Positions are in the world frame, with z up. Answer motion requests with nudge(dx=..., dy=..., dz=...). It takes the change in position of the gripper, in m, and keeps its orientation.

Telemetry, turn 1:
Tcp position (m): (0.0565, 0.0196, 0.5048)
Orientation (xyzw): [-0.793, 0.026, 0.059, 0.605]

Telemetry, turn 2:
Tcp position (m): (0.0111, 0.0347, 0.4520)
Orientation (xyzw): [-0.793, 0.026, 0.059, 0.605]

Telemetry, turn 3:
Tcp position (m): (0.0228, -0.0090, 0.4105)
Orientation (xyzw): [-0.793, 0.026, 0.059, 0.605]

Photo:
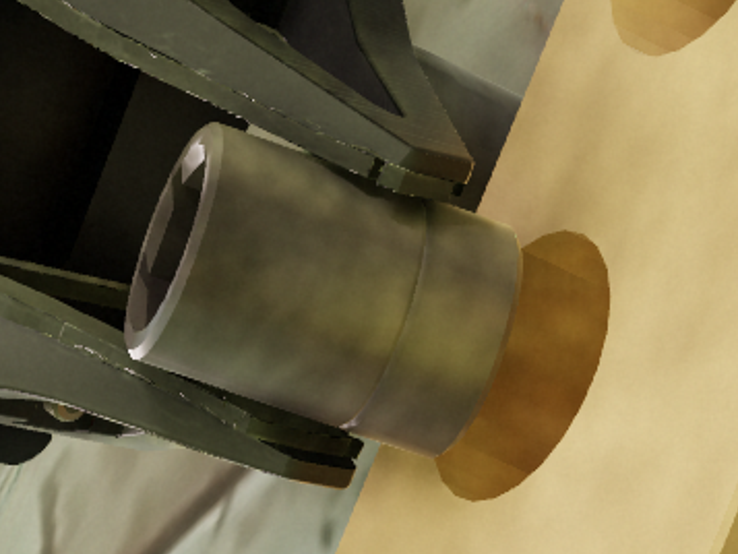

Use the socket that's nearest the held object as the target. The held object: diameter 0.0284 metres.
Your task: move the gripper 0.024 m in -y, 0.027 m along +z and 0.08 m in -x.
nudge(dx=-0.0800, dy=-0.0240, dz=0.0270)
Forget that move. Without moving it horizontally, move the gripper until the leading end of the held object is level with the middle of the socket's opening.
nudge(dx=0.0000, dy=0.0000, dz=-0.0063)
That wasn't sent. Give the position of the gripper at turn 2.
(0.0111, 0.0347, 0.4520)
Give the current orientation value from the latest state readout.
[-0.793, 0.026, 0.059, 0.605]
